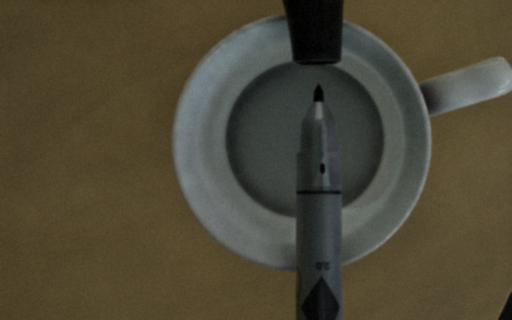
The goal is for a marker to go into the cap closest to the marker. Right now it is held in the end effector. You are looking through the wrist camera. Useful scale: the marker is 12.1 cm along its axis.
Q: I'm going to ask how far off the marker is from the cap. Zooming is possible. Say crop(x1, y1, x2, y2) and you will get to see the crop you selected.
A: crop(270, 40, 380, 150)
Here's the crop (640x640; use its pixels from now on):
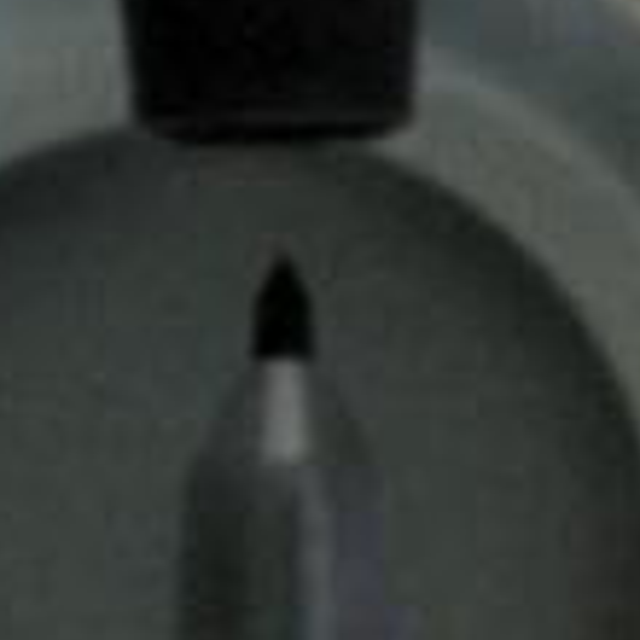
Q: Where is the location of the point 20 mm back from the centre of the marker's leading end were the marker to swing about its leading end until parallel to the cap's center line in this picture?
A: [279, 592]
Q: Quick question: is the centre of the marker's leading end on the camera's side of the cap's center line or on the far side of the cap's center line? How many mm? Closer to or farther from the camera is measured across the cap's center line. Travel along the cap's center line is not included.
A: Can't tell exactly from this view: somewhere between 7.0 mm to the camera's side and 7.0 mm to the far side. I'd look again from closer, or from another side.
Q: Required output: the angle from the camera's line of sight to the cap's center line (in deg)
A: 84°
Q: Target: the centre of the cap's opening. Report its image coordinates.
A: [272, 131]
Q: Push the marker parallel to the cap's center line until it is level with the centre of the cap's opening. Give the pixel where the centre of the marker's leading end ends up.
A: [283, 133]
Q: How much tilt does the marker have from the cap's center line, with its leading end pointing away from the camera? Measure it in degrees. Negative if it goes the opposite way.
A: 7
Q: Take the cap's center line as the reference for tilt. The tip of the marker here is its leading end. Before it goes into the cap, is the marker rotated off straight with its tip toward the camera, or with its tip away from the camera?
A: It's rotated with its tip away from the camera.
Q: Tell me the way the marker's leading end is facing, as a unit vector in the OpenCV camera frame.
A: [0.01, -1.00, 0.06]
